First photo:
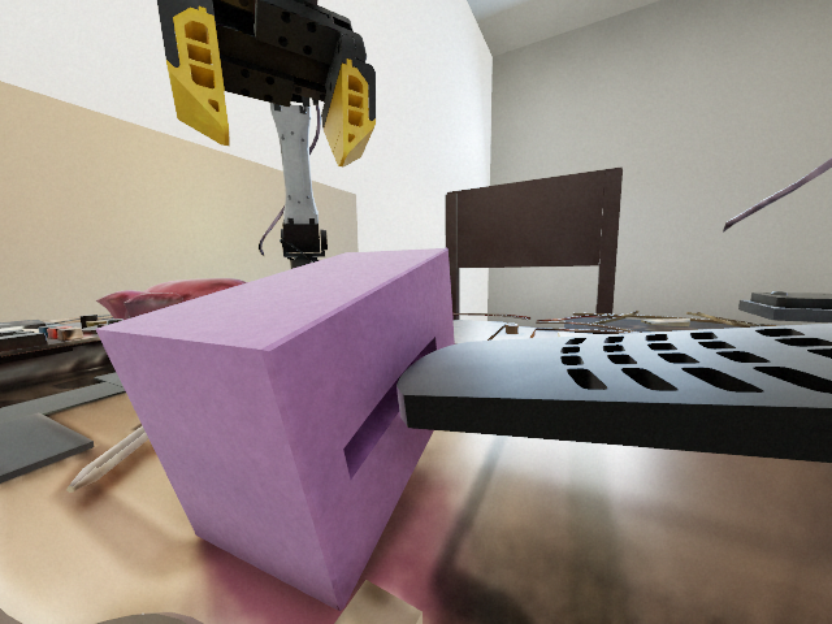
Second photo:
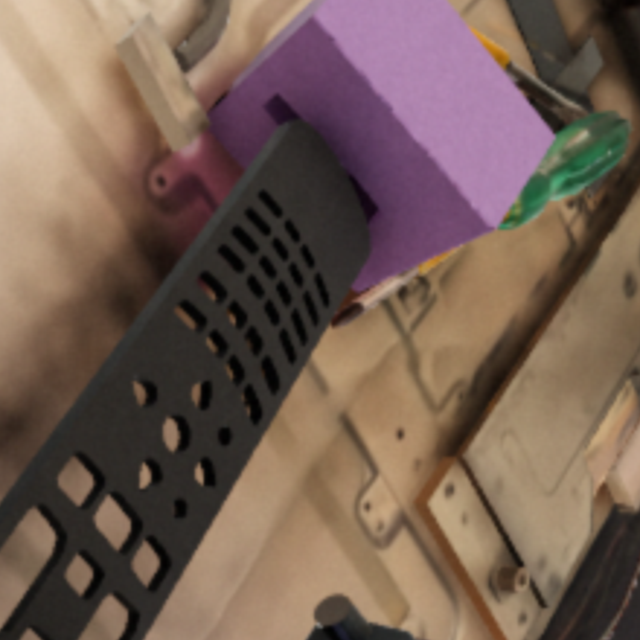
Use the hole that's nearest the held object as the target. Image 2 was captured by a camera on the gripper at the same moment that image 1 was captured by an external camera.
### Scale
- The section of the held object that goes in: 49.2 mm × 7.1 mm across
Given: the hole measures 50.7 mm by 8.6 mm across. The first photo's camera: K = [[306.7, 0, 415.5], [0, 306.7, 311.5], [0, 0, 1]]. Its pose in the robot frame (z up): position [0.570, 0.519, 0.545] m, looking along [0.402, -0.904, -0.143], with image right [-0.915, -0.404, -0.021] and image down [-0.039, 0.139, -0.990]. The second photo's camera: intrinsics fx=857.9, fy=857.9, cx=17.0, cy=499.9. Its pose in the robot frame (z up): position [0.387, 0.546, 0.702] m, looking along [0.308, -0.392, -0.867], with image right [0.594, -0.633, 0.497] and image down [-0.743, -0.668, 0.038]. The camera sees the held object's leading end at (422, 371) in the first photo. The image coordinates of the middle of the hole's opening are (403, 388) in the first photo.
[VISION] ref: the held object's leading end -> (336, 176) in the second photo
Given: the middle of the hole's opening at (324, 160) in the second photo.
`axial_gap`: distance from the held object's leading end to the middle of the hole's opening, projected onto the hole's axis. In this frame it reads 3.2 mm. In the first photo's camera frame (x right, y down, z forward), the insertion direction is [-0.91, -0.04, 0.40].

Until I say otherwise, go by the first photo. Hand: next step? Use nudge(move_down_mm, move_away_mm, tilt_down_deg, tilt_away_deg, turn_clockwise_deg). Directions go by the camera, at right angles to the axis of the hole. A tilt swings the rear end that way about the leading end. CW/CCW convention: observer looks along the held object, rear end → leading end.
nudge(5.0, -3.2, 7, 4, -13)
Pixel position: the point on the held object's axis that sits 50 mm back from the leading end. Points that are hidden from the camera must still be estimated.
(651, 369)
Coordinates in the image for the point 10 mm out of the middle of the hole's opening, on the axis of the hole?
(440, 394)
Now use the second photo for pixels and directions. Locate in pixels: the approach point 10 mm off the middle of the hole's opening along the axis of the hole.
(308, 180)
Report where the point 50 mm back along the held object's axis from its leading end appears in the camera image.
(270, 277)
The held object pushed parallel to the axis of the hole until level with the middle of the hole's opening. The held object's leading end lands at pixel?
(341, 170)
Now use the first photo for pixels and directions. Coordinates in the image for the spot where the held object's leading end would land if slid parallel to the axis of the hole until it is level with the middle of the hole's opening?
(411, 370)
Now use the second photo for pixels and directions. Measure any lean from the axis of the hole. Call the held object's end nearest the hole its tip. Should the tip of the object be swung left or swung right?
It should be swung right.
